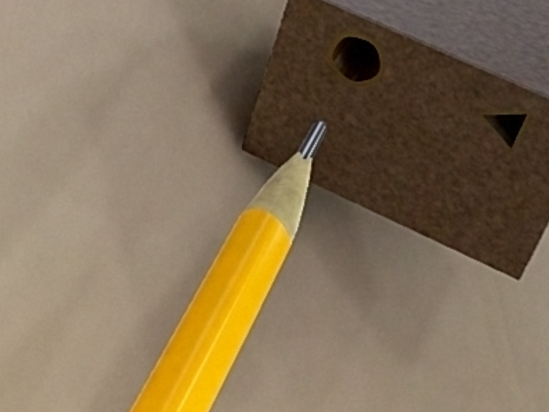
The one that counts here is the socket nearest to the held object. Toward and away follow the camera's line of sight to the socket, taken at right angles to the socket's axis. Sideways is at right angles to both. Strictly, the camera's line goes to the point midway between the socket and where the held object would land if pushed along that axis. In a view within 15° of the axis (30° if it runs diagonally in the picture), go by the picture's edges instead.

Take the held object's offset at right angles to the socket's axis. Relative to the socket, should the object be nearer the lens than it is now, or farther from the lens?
Nearer
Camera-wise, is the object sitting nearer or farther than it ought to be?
farther
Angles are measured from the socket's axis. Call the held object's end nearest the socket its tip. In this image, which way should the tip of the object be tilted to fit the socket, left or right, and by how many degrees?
Right, 4 degrees
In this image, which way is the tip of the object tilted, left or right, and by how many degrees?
Left, 4 degrees
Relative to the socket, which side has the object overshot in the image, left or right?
Right
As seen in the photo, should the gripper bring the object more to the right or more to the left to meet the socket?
It should bring it more to the left.
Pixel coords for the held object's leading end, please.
[322, 123]
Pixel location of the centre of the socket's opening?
[356, 59]
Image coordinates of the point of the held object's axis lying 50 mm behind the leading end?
[191, 369]
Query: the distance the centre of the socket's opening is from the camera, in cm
19.2 cm
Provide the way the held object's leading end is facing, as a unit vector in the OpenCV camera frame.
[0.36, -0.49, 0.80]
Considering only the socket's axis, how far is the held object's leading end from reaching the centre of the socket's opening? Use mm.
16.2 mm
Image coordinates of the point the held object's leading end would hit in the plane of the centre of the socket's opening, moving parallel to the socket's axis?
[359, 69]
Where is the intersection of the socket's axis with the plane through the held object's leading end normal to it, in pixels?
[318, 112]
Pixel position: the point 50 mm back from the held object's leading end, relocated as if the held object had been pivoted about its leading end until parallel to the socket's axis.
[163, 352]
